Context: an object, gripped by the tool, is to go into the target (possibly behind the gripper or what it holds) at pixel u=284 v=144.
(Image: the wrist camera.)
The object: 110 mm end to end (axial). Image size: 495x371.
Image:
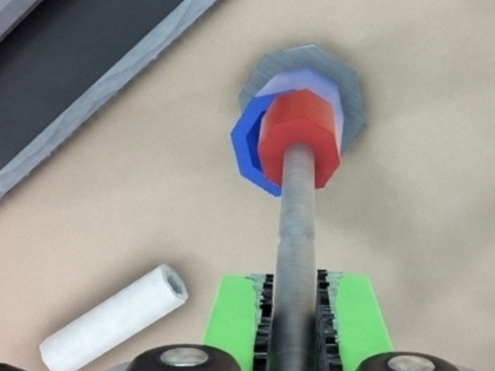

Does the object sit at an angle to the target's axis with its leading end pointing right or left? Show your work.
Leading end at (300, 124)
50 mm back along its center line: (297, 213)
If it were straight, that would be at (283, 163)
The difference has a component of 13.4 px right
At about 5.05 px/mm, that's 13.4 / 5.05 = 2.7 mm
Its back end leans asin(2.7 / 50) = 3° that way, so its leading end points left
So: Left
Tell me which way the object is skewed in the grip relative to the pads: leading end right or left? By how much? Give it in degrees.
Right, 1°
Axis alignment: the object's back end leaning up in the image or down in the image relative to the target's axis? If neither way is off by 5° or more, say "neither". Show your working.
Leading end at (300, 124)
50 mm back along its center line: (297, 213)
If it were straight, that would be at (283, 163)
The difference has a component of 52.1 px down in the image
At about 4.94 px/mm, that's 52.1 / 4.94 = 10.5 mm
Its back end leans asin(10.5 / 50) = 12° that way, so its leading end points up in the image
So: Down
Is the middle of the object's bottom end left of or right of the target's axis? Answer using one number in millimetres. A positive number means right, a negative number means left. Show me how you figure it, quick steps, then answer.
Leading end at (300, 124), target at (284, 144)
Gap along the axis ≈ 30.5 mm
Pushed straight in, it lands at (307, 108)
Its miss has a component of 22.4 px right
Scale that way ≈ 3.45 px/mm
Offset = 22.4 / 3.45 = 6.5 mm
So: 6.5
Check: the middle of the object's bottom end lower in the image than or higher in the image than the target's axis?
Higher
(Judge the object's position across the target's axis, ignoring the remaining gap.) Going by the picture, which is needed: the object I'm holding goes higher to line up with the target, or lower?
lower
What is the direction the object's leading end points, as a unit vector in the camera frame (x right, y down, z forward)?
[-0.01, -0.47, 0.88]
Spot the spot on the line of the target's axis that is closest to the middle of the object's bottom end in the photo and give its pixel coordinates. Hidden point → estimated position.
(274, 164)
